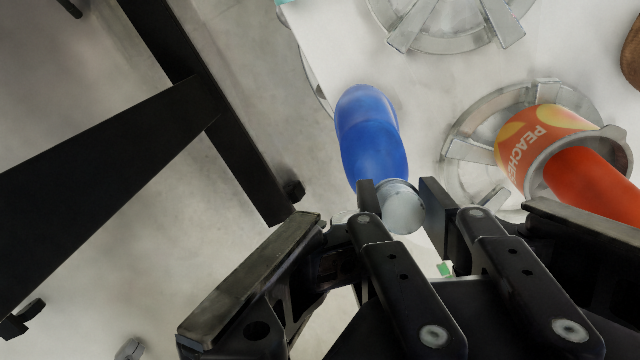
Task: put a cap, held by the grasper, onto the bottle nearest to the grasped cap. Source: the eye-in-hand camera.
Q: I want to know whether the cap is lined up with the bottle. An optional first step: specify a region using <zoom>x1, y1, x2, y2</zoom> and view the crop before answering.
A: <zoom>300, 90, 480, 270</zoom>
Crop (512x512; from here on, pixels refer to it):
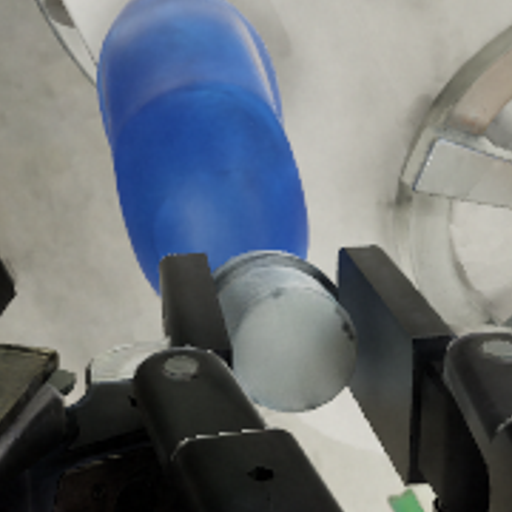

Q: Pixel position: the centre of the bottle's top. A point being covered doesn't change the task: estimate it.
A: (226, 261)

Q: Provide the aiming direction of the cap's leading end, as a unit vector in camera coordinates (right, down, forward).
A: [0.01, -0.10, 0.99]

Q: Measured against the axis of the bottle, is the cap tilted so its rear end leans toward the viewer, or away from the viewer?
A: Toward

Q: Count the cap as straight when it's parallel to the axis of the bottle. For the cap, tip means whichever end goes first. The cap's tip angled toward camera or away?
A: away

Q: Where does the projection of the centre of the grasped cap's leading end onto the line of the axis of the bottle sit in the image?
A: (247, 356)

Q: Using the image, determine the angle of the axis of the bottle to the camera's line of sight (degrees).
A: 27 degrees

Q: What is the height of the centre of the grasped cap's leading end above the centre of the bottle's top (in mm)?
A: 37.6 mm

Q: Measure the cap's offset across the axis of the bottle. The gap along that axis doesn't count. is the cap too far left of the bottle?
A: no

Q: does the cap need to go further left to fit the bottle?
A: yes

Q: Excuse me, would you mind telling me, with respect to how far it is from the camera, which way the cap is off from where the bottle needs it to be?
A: Too near the camera

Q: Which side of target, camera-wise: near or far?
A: Near.

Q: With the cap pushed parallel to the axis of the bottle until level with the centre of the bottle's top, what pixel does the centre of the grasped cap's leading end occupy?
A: (239, 232)

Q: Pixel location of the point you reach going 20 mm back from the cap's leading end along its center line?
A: (288, 345)

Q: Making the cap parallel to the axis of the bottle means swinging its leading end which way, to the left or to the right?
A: Right

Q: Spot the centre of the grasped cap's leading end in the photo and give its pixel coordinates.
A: (263, 324)
